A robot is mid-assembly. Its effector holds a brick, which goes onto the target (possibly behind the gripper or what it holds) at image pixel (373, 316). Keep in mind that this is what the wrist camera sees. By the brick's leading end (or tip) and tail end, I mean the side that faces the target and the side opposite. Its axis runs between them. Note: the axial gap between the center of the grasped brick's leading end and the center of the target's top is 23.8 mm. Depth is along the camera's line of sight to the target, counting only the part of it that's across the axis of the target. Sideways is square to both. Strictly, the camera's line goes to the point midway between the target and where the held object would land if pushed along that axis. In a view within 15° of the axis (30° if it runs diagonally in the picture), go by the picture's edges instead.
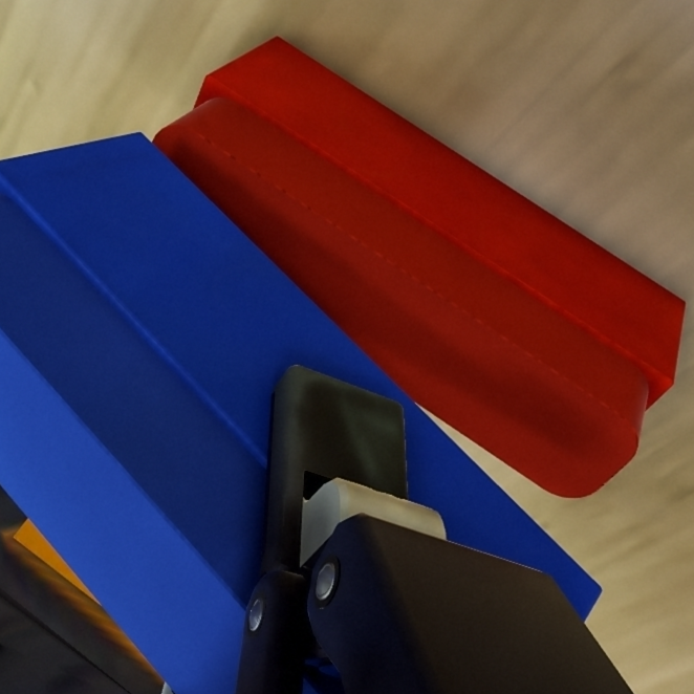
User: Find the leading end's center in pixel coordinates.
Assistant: (315, 390)
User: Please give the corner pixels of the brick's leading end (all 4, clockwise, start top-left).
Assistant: (139, 129), (605, 589), (500, 664), (93, 237)
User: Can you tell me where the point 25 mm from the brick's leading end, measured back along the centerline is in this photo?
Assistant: (237, 440)
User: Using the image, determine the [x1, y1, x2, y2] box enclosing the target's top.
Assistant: [126, 108, 658, 514]
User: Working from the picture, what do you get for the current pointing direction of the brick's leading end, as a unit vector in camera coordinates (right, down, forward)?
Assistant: [0.57, -0.32, 0.76]
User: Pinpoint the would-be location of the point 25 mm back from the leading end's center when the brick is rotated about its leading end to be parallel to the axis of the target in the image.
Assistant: (260, 465)
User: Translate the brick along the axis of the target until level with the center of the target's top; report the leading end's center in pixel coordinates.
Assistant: (357, 331)
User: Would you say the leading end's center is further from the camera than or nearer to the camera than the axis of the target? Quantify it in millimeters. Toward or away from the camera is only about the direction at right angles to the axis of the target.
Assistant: further, 6.0 mm
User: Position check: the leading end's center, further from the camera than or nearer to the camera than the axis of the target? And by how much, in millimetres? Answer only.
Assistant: further, 6.0 mm
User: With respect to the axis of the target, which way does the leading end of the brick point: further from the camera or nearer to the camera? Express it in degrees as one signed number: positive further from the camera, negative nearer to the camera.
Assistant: +2
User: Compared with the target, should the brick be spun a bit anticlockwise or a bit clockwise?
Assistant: anticlockwise
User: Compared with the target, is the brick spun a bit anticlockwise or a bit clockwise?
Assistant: clockwise
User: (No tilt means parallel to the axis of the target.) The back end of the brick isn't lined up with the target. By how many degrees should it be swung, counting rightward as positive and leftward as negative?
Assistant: +14°
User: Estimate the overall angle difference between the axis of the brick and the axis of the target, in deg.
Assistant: 14°
